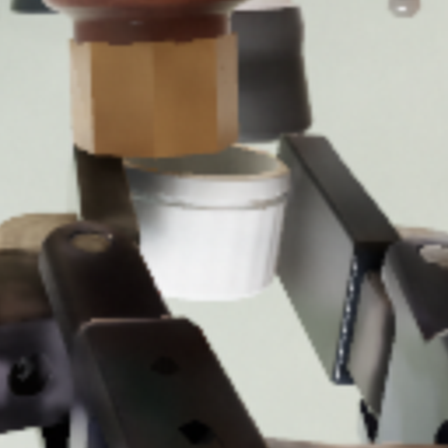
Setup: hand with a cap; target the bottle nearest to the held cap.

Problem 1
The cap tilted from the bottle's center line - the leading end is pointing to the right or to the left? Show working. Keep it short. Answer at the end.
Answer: Leading end at (193, 156)
10 mm back along its center line: (189, 216)
If it were straight, that would be at (195, 217)
The difference has a component of 6.2 px to the left
At about 6.39 px/mm, that's 6.2 / 6.39 = 1.0 mm
Its tail end leans asin(1.0 / 10) = 6° that way, so its leading end points to the right
So: right
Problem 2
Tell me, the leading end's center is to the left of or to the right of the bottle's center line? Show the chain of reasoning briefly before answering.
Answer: Leading end at (193, 156), bottle at (154, 142)
Gap along the axis ≈ 3.8 mm
Pushed straight on, it lands at (193, 132)
Its miss has a component of 39.0 px to the right
Scale that way ≈ 6.57 px/mm
Offset = 39.0 / 6.57 = 5.9 mm
So: right
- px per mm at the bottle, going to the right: 6.7
